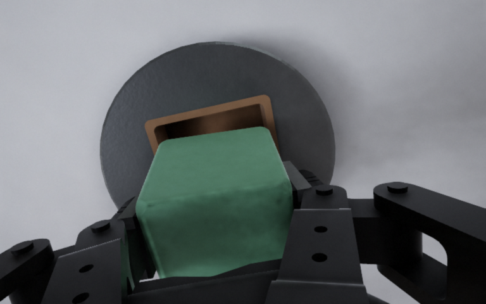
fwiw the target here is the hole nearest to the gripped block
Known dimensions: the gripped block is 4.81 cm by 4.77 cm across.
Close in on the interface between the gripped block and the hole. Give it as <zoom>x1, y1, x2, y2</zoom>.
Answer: <zoom>150, 20, 380, 250</zoom>
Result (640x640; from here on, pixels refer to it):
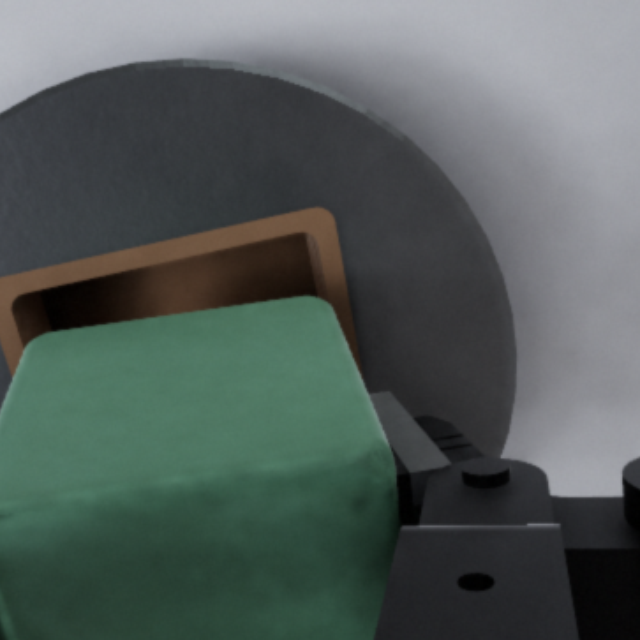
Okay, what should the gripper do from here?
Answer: Tilt the gripped block's rear end 7° nearer to the camera, pivoting on its leading end. Roll it 5° anticlockwise, as seen from its rear end. Move the gripped block 3.3 mm nearer to the camera. Then push it straight in.
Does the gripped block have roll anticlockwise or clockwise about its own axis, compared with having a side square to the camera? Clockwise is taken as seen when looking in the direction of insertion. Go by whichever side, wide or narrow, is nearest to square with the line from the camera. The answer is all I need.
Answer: Anticlockwise
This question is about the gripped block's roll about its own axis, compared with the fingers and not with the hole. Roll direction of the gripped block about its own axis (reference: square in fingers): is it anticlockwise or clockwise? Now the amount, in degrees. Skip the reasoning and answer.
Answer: 0°
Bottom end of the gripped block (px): (200, 438)
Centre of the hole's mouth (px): (197, 406)
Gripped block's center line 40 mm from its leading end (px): (206, 605)
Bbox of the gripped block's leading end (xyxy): [26, 288, 347, 567]
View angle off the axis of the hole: 23°
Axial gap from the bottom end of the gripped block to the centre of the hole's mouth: 6.2 mm
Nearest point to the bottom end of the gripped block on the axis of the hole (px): (197, 420)
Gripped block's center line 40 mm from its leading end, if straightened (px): (200, 575)
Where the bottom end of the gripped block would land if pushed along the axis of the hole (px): (200, 423)
